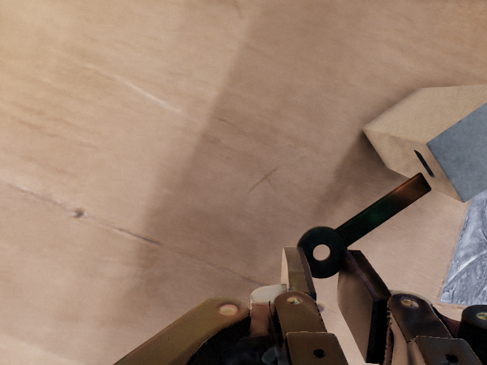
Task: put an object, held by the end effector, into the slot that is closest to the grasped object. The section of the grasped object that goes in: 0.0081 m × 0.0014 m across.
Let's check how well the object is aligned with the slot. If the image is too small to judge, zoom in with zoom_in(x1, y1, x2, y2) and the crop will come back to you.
zoom_in(340, 130, 470, 260)
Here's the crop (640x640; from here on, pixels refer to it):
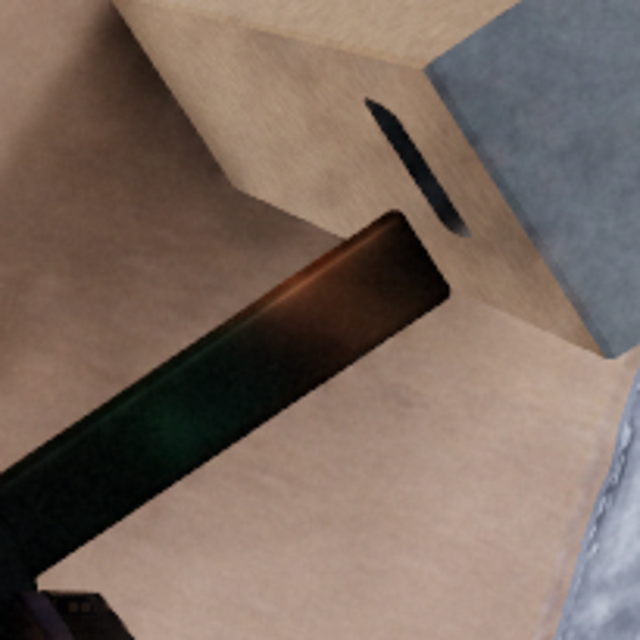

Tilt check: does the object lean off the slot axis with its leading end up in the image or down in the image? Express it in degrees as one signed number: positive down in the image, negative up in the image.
-1

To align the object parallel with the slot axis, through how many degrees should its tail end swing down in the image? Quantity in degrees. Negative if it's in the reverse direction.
-1

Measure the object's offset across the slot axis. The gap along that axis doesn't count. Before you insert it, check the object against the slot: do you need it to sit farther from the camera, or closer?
Farther

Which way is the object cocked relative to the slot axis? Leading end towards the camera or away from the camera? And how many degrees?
1 deg towards

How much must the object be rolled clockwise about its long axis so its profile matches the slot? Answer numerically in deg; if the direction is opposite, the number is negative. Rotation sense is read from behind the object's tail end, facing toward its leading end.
-1

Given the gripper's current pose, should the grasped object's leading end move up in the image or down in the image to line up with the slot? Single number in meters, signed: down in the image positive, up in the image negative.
-0.0052

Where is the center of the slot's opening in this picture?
(418, 169)

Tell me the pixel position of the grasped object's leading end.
(428, 249)

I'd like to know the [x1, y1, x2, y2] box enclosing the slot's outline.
[365, 97, 471, 238]

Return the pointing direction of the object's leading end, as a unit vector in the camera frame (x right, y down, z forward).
[0.80, -0.58, -0.11]

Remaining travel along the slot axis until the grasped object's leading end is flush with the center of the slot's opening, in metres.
0.0036 m

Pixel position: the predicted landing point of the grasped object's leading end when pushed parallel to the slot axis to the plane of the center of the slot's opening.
(471, 220)

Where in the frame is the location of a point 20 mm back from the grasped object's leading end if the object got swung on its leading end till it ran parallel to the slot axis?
(194, 406)
